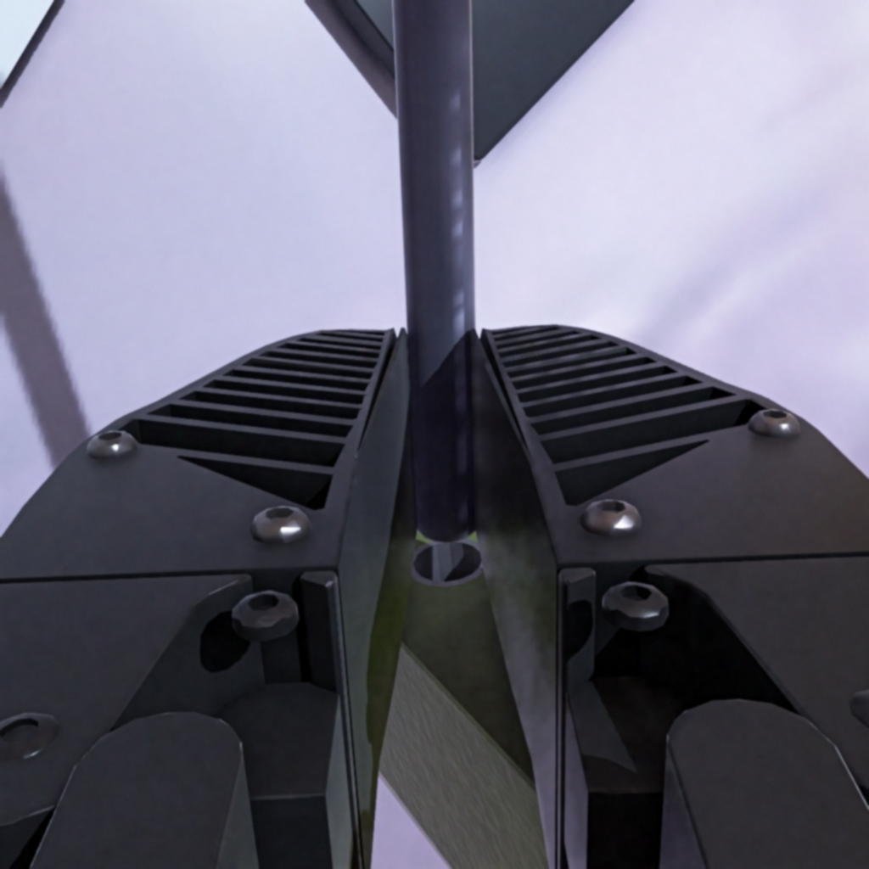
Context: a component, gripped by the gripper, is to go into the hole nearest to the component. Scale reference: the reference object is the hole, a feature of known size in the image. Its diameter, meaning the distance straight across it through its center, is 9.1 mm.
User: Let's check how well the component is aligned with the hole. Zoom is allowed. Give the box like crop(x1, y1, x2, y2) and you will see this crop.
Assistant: crop(230, 320, 610, 700)
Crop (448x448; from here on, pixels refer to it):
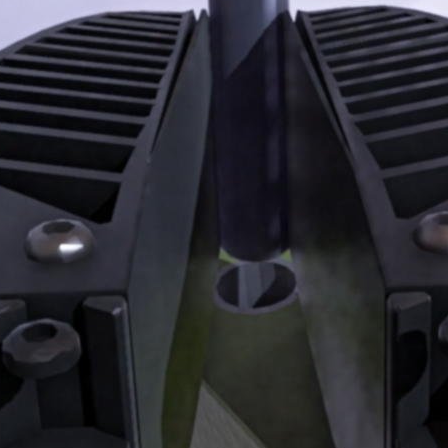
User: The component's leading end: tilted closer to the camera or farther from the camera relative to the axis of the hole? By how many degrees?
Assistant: Closer, 2.8 degrees
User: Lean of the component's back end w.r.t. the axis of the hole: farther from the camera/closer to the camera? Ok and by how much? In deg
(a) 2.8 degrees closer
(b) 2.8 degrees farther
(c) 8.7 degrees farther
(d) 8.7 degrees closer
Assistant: b
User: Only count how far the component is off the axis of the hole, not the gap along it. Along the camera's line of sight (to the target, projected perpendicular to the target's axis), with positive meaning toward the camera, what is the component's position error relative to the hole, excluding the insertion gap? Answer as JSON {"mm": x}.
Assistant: {"mm": 4.5}
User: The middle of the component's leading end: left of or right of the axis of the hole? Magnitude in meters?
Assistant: Right, 0.0004 m
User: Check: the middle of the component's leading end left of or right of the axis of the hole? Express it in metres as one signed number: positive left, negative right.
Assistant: -0.0004
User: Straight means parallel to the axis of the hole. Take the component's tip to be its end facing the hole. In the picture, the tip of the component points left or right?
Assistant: left
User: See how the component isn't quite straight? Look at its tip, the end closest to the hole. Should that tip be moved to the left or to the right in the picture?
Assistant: Right
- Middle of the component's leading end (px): (255, 247)
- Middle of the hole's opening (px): (256, 284)
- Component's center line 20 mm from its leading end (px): (250, 74)
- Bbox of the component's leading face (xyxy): [219, 230, 292, 266]
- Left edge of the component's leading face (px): (218, 249)
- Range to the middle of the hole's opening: 13.3 cm
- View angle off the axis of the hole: 55.4 degrees
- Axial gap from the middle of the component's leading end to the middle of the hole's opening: 0.0078 m
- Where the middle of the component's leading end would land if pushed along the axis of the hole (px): (263, 306)
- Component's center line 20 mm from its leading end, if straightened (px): (235, 79)
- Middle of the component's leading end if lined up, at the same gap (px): (249, 226)
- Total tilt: 5.4 degrees
